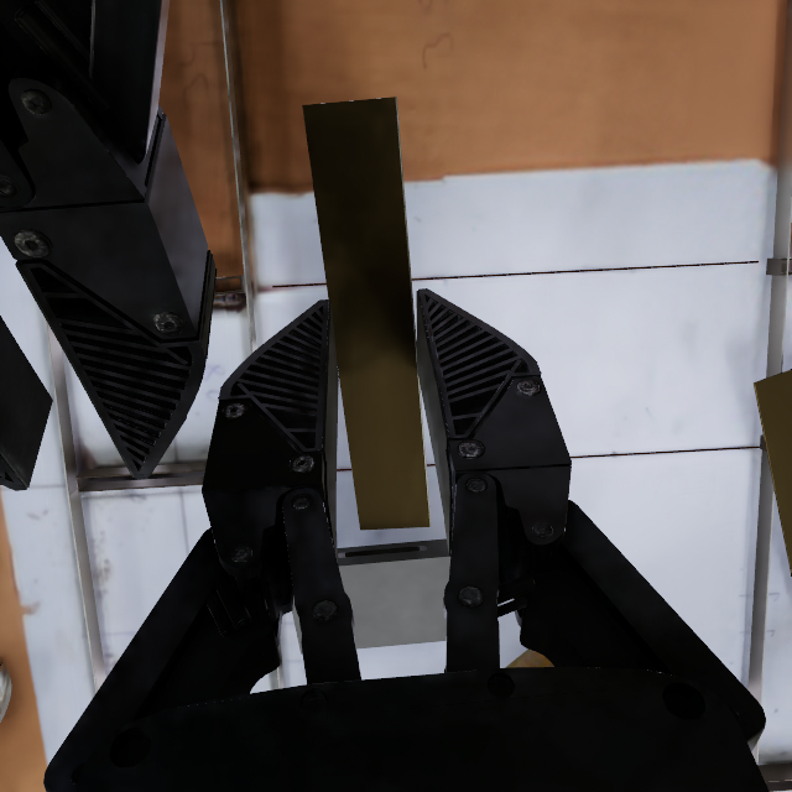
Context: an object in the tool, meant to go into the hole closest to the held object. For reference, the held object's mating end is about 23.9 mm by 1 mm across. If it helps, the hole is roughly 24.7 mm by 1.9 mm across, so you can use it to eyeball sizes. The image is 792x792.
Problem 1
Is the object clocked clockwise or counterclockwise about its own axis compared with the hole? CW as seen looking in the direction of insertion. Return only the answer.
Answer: clockwise

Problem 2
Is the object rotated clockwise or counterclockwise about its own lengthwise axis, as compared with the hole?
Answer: clockwise

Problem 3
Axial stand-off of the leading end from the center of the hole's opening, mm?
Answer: 4.4 mm

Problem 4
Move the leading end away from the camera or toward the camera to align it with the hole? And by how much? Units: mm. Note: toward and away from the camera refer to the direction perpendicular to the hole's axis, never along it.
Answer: toward, 5.8 mm

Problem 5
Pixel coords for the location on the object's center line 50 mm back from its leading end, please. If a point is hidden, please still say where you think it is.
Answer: (381, 395)

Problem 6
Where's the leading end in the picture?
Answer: (395, 527)

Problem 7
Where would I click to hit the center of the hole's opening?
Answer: (382, 551)

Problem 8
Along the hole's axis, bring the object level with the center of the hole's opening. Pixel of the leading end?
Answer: (396, 537)

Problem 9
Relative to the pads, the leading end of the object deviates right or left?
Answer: right

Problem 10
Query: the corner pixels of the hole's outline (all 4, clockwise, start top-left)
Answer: (345, 552), (419, 546), (420, 550), (345, 557)

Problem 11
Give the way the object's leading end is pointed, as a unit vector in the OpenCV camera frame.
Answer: [0.09, 0.88, 0.46]

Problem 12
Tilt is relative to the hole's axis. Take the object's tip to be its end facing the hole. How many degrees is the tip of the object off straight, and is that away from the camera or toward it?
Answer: 8°, toward the camera

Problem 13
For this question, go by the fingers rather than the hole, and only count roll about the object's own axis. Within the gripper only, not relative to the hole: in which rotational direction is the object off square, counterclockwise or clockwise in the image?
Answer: Clockwise

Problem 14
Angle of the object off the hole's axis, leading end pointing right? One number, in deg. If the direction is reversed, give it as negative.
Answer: 1
